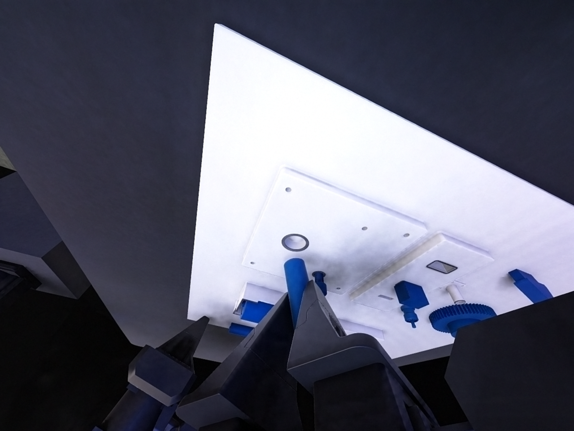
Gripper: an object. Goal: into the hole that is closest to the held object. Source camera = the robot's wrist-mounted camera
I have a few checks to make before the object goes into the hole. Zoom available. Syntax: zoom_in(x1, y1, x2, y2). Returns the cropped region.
zoom_in(230, 210, 340, 320)
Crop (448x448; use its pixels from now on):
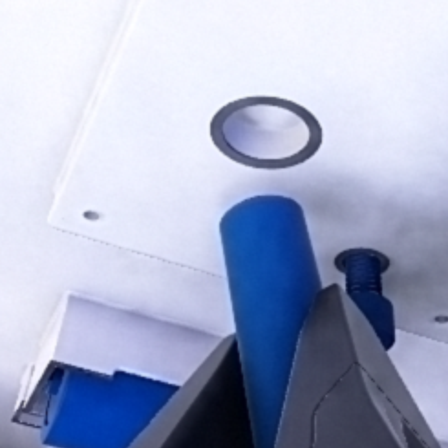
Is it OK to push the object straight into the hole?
No. Tilt the object's back end 14° left, pivoting on its leading end. Shift the object 7 mm closer to the camera. Then guide it straight in.
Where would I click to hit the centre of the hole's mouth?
(265, 134)
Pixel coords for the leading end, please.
(261, 219)
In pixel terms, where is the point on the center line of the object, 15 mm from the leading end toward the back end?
(276, 291)
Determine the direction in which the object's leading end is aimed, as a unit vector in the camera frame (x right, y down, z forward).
[-0.15, -0.66, 0.74]
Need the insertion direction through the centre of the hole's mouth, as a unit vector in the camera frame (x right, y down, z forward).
[0.10, -0.67, 0.74]
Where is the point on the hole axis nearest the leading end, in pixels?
(260, 196)
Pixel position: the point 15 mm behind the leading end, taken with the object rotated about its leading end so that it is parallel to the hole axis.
(255, 292)
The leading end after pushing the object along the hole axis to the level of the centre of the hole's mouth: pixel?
(266, 157)
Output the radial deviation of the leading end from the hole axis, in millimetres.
7
